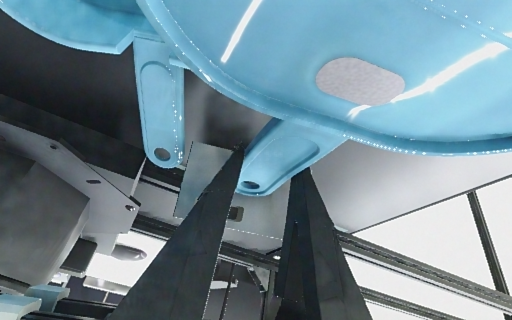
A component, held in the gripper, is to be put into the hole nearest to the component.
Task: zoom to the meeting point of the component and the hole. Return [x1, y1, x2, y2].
[160, 110, 330, 280]
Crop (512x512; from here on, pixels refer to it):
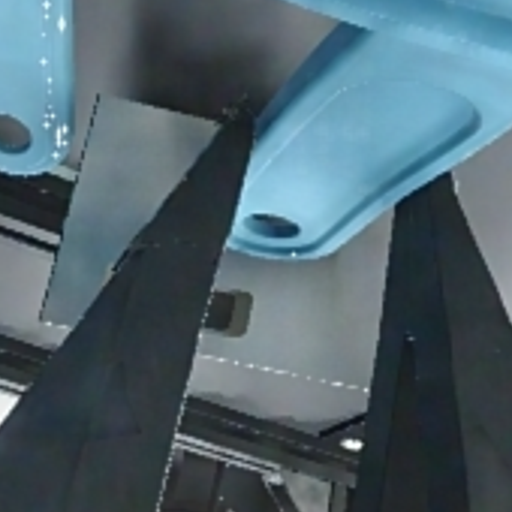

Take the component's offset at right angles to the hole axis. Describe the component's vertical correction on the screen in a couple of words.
Move it down
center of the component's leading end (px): [249, 239]
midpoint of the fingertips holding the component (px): [341, 135]

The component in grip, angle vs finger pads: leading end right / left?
left
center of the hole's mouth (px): [176, 301]

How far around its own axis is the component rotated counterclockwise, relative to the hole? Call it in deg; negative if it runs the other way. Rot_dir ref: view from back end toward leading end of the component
-1
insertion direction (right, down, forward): [-0.15, 0.17, 0.97]
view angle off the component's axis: 24°
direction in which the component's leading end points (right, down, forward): [-0.35, 0.37, 0.86]

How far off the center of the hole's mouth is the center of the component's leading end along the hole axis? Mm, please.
Hard to tell from nearly end-on: roughly 0 to 11 mm. A look from the side would settle it.
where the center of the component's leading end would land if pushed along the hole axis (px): [247, 240]

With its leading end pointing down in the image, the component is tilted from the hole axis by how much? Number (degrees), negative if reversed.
12

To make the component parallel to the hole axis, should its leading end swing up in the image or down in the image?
up
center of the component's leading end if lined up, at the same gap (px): [177, 301]
